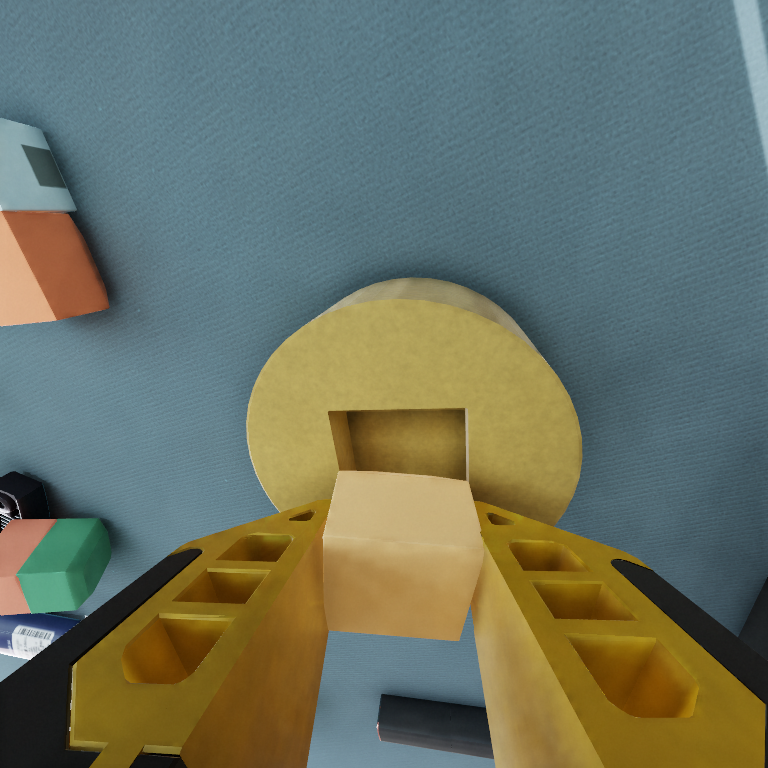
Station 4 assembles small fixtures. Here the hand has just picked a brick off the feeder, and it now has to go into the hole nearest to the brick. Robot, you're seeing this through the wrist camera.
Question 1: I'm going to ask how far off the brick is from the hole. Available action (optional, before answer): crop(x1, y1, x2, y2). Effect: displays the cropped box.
crop(240, 380, 580, 720)
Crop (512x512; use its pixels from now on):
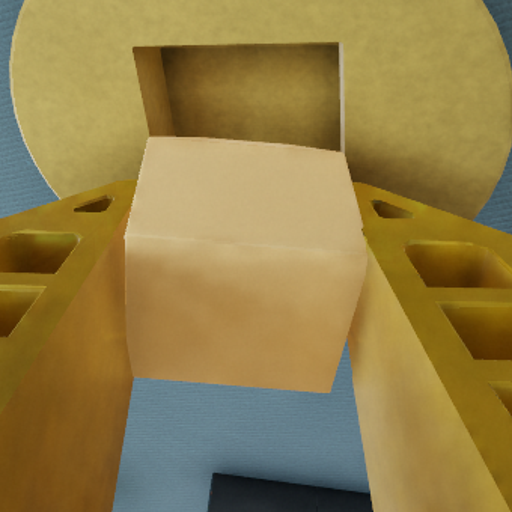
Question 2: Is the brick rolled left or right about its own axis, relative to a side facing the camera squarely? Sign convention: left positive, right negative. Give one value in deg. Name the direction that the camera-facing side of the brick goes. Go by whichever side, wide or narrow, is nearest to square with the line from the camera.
-5
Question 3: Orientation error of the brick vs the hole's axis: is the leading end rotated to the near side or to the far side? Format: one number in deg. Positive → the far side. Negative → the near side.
-1
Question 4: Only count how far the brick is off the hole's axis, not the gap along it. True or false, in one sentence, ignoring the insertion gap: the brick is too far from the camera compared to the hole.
True, it is too far from the camera.
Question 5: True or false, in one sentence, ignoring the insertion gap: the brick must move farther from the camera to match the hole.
False, it must not move farther from the camera.
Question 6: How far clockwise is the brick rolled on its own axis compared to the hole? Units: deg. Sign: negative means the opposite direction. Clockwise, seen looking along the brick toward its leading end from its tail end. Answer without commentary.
+11
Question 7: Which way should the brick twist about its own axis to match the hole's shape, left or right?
Left
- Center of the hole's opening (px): (242, 131)
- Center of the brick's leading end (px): (237, 193)
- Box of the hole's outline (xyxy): [131, 41, 345, 209]
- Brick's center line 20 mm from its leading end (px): (237, 295)
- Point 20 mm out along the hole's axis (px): (227, 214)
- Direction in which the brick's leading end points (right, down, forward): [0.04, -0.44, 0.90]
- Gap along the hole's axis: 5.5 mm
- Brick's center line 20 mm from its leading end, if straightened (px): (221, 291)
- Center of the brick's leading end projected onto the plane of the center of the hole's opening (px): (241, 172)
